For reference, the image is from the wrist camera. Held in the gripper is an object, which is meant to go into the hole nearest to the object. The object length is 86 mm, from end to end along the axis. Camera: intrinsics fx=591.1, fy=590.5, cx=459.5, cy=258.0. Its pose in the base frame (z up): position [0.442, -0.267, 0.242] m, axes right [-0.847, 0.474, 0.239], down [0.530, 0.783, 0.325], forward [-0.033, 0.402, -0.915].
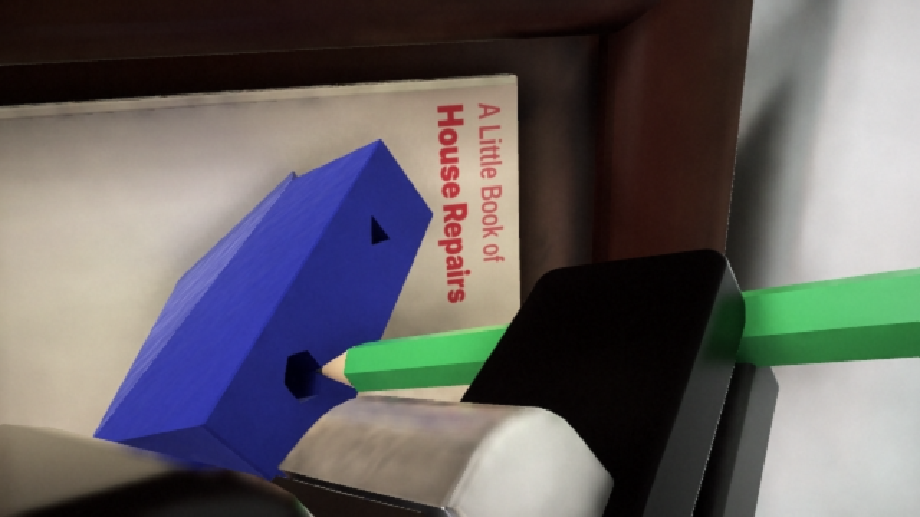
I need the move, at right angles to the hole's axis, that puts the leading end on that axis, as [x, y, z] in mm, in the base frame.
[0.9, -0.8, 1.3]

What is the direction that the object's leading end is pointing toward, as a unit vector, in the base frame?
[0.73, 0.02, -0.68]

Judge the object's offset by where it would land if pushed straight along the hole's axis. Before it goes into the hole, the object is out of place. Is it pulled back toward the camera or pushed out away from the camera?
Pushed out

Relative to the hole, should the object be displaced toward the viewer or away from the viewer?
Toward the viewer

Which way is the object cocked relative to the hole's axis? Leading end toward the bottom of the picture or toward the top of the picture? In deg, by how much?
Up, 4.5 degrees

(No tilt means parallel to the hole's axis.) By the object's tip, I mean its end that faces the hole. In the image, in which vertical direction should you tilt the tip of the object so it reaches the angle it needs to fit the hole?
Down

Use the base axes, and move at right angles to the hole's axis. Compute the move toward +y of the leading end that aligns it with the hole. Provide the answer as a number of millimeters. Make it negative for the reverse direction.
-0.8

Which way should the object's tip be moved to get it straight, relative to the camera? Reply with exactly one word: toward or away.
toward

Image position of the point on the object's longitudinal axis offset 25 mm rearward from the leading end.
(426, 360)

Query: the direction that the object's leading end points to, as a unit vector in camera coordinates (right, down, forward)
[-0.77, 0.18, 0.61]

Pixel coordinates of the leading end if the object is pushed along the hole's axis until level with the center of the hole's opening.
(311, 372)

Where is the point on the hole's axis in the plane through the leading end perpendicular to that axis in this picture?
(309, 374)

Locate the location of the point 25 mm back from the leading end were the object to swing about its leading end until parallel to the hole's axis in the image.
(438, 343)
